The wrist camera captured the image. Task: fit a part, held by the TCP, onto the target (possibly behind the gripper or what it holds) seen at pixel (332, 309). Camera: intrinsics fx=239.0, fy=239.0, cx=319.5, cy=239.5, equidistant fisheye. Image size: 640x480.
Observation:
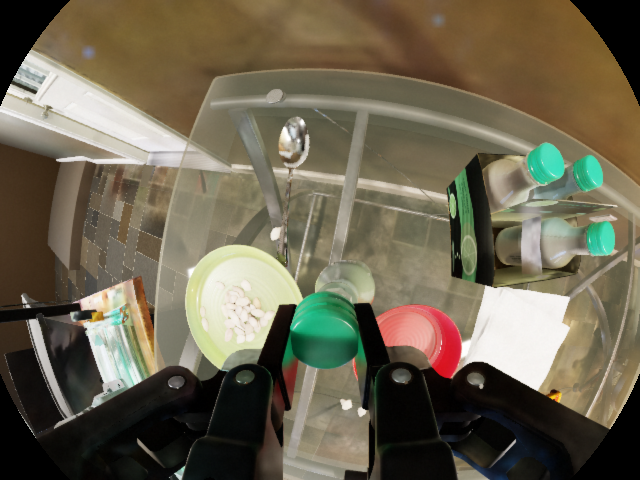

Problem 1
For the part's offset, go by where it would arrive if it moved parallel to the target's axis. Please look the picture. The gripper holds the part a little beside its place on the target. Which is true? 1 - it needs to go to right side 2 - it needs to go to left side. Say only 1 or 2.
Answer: 2
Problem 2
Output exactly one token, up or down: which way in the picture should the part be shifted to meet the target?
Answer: down
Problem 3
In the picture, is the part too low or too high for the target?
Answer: It's too high in the picture.
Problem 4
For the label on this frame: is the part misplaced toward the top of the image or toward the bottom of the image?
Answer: Top
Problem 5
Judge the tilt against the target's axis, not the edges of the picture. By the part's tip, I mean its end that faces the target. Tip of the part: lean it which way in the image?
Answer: Right
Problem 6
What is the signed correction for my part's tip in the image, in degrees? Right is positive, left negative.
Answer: 8.6°
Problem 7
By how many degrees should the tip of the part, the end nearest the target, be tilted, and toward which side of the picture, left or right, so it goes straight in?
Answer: 8.6° to the right
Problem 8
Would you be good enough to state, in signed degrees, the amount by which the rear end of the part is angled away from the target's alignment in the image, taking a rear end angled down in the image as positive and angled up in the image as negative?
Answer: +14.0°
